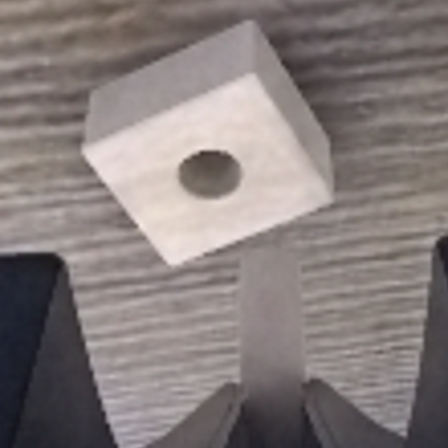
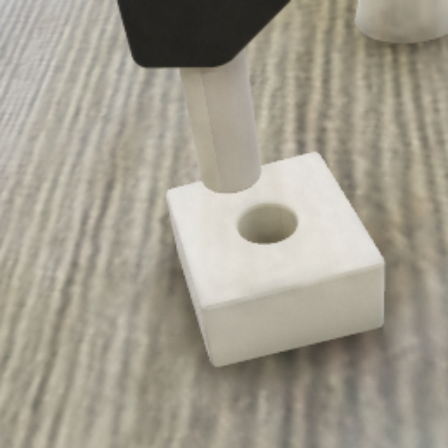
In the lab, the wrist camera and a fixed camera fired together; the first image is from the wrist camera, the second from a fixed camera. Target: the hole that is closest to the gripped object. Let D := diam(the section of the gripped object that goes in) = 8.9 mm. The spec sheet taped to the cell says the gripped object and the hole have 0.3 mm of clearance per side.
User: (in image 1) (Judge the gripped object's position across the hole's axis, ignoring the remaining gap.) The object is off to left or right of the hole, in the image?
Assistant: Right

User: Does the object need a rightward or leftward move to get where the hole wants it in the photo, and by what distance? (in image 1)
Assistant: Leftward, 8.5 mm

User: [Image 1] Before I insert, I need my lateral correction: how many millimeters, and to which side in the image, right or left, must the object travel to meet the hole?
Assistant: 8.5 mm, left

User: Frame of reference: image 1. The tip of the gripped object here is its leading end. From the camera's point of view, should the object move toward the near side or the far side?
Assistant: Toward the near side.

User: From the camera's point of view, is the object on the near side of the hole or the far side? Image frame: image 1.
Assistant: The far side.
